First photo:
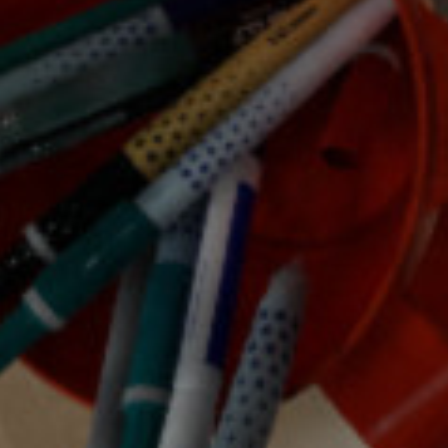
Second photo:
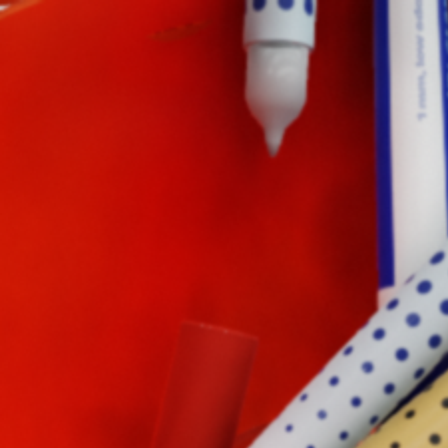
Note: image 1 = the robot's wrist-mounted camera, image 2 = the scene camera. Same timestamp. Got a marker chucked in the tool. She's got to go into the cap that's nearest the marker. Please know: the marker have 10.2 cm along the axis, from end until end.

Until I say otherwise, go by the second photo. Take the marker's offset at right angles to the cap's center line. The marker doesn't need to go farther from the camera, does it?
No, it doesn't.

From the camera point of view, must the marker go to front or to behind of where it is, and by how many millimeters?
To front, 1.8 mm

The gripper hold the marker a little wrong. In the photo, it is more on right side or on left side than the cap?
Right side

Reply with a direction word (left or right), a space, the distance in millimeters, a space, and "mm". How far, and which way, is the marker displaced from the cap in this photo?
right 1.8 mm

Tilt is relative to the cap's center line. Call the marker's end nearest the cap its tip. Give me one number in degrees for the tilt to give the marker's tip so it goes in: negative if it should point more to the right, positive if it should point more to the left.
+10°

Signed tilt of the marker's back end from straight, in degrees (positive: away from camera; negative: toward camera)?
-6°

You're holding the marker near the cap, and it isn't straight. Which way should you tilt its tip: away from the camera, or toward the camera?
toward
